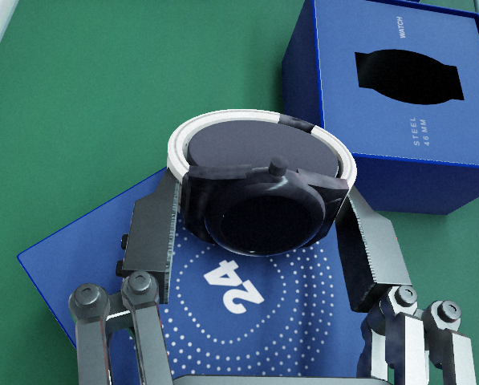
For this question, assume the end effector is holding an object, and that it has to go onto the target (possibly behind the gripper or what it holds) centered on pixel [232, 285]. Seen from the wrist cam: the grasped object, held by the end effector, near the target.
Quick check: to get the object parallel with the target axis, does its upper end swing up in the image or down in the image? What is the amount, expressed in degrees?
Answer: down, 20°

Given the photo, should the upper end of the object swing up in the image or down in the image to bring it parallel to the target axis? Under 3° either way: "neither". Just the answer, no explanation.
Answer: down

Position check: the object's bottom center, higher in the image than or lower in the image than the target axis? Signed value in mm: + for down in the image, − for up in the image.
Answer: -10.8

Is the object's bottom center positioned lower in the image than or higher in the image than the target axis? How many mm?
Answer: higher, 10.8 mm

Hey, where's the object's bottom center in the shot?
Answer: (254, 250)

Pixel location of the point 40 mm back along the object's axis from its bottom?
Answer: (275, 180)

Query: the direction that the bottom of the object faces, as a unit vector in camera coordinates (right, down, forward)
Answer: [-0.18, 0.68, 0.71]

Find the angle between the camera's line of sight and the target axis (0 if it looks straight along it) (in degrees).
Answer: 13°

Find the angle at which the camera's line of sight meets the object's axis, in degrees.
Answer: 37°

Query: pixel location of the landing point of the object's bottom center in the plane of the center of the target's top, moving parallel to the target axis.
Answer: (245, 261)
